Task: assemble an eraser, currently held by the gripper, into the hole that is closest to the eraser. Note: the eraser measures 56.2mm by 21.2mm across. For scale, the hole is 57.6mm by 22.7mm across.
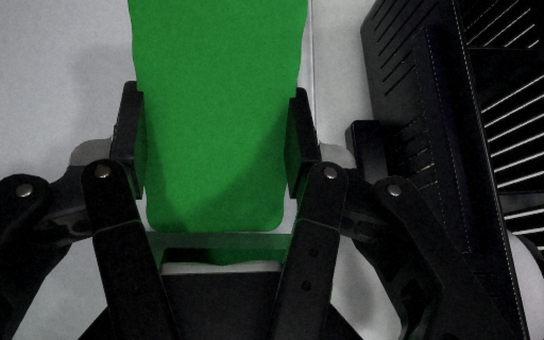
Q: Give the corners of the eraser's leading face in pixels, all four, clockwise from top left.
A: (161, 204), (269, 204), (274, 233), (155, 234)

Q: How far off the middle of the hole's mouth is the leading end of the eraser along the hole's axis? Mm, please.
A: 17.3 mm

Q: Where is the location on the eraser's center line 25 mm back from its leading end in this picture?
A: (217, 170)

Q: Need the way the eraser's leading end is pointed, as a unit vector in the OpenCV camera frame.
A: [-0.08, 0.85, 0.52]

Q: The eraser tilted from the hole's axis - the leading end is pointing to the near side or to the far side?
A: Far side

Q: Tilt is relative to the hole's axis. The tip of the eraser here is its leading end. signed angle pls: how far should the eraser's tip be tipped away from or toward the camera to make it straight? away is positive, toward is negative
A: -14°

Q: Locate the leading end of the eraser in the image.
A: (216, 218)

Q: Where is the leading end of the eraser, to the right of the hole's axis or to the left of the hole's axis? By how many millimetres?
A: 5.9 mm left

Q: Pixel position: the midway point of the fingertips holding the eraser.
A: (218, 99)

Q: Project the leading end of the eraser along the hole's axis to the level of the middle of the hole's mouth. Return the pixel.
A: (214, 253)

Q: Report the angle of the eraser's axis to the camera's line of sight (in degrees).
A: 52

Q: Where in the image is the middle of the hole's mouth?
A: (227, 260)

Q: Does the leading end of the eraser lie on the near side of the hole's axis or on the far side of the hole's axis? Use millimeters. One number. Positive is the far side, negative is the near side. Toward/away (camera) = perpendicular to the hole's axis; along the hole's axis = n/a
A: 6.1

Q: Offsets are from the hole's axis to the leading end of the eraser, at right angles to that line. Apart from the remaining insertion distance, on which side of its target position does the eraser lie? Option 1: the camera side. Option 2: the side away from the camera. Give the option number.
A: 2

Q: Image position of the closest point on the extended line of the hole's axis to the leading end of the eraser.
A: (229, 224)

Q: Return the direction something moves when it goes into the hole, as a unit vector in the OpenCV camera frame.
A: [-0.08, 0.95, 0.29]
